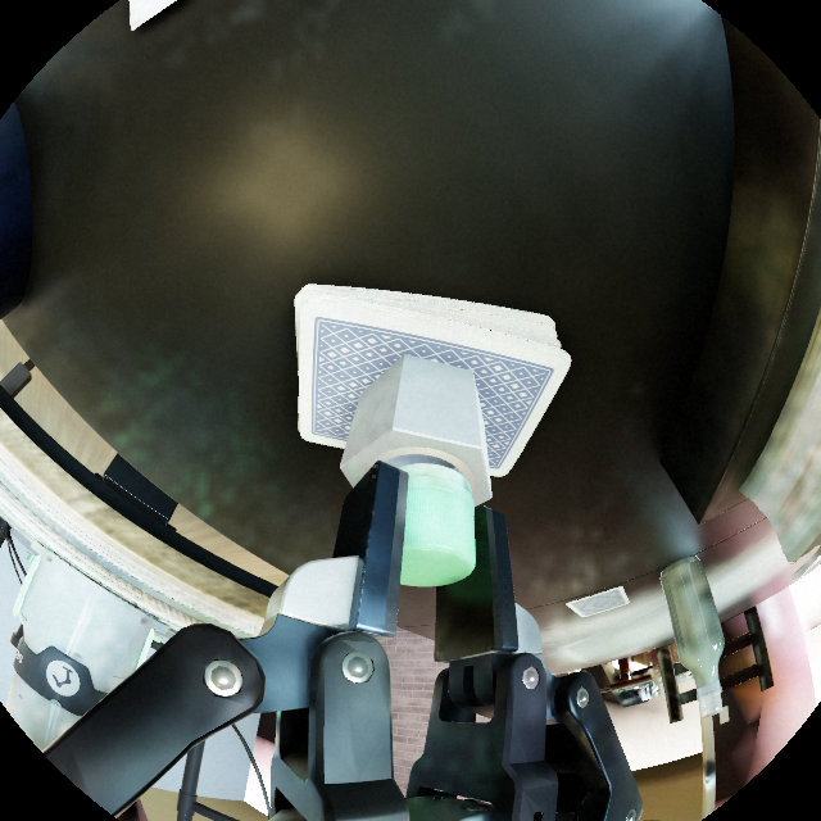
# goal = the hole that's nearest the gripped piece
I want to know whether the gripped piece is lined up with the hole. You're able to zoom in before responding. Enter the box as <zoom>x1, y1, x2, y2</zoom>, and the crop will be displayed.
<zoom>290, 390, 520, 620</zoom>
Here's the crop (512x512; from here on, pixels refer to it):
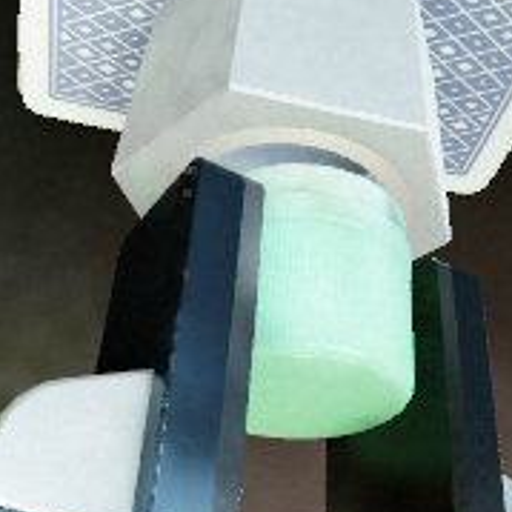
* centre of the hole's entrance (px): [286, 213]
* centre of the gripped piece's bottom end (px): [300, 229]
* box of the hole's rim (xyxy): [182, 143, 390, 269]
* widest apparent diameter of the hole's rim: 208 px
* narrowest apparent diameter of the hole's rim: 126 px
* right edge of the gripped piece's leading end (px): [403, 234]
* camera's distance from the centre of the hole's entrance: 9.9 cm
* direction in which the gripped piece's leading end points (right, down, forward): [0.06, -0.65, 0.76]
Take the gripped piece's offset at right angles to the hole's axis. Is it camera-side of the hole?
Yes.
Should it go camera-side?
No.
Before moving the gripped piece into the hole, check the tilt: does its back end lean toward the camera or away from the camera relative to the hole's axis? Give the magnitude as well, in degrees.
0.0°
